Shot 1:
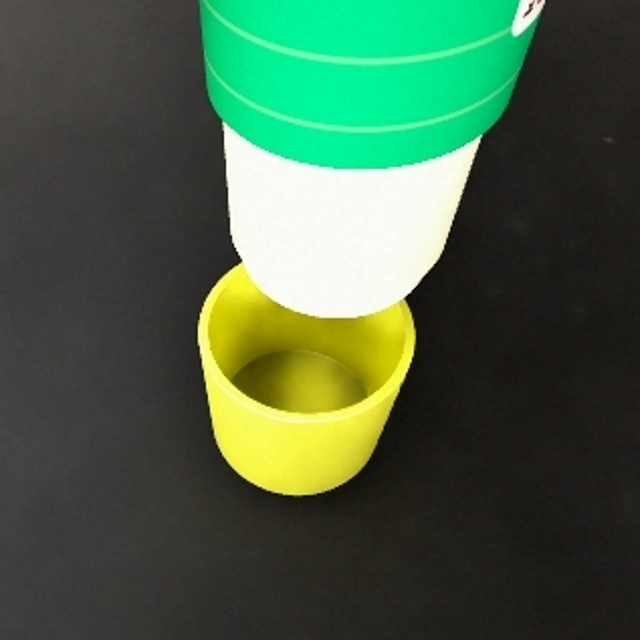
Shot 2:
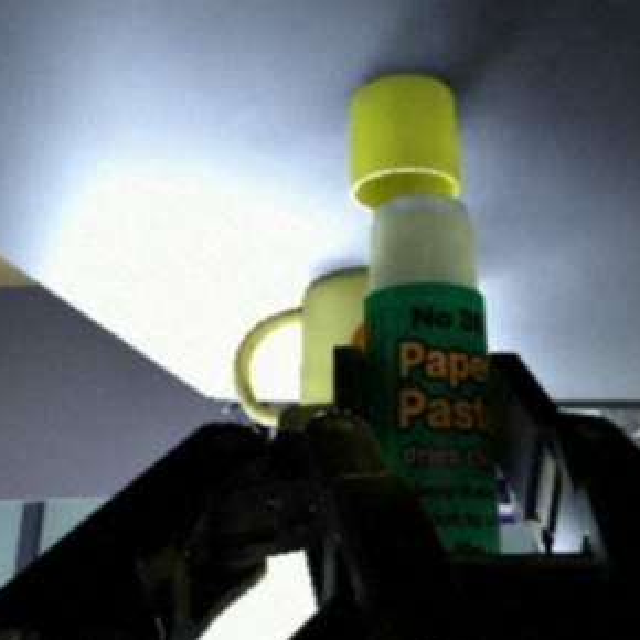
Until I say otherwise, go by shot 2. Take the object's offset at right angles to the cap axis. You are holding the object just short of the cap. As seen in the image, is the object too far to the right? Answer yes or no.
Yes

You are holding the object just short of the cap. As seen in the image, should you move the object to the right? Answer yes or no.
No

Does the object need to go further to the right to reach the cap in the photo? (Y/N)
N

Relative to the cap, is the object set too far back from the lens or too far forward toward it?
Too far forward toward the lens, 6.4 mm.

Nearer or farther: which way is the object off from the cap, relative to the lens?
Nearer

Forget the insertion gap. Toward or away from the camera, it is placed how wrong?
Too much toward the camera

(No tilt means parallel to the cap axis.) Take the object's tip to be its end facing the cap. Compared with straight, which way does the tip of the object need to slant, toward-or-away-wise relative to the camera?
Toward the camera
